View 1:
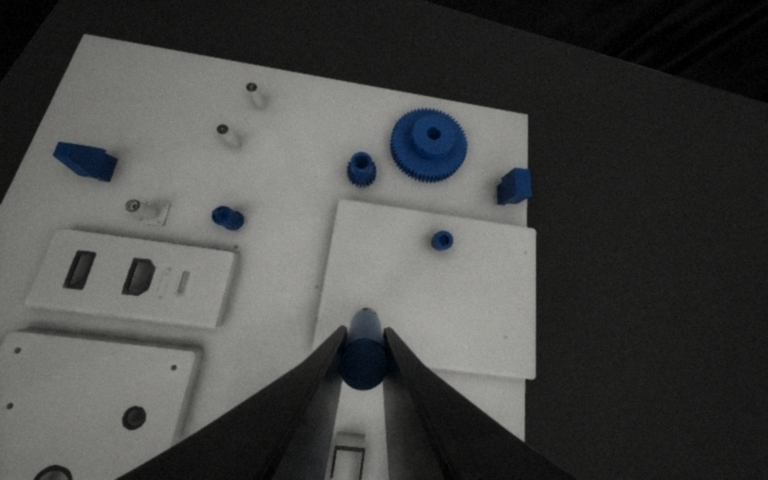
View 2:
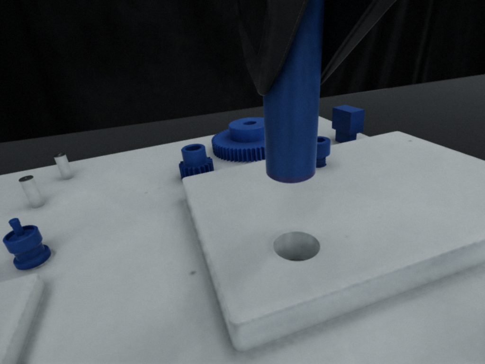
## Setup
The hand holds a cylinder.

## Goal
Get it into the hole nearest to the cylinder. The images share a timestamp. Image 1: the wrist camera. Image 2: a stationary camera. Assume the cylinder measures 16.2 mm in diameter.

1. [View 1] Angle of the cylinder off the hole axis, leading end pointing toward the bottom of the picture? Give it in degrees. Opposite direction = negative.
-4
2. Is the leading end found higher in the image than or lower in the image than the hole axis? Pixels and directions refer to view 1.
Higher
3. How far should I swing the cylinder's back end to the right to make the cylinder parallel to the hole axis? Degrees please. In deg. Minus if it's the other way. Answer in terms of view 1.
1
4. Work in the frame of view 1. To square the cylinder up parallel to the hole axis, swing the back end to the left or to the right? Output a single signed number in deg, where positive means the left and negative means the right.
-1
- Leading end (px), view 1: (365, 325)
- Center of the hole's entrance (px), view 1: (365, 321)
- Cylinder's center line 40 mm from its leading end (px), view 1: (364, 353)
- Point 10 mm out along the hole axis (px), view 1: (365, 323)
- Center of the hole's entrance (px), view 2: (296, 245)
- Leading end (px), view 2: (290, 171)
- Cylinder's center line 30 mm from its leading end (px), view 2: (290, 78)
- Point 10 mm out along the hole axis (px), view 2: (295, 222)
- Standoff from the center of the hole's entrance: 29.0 mm
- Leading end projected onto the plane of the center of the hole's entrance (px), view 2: (292, 242)
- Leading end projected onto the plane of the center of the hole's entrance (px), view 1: (365, 317)
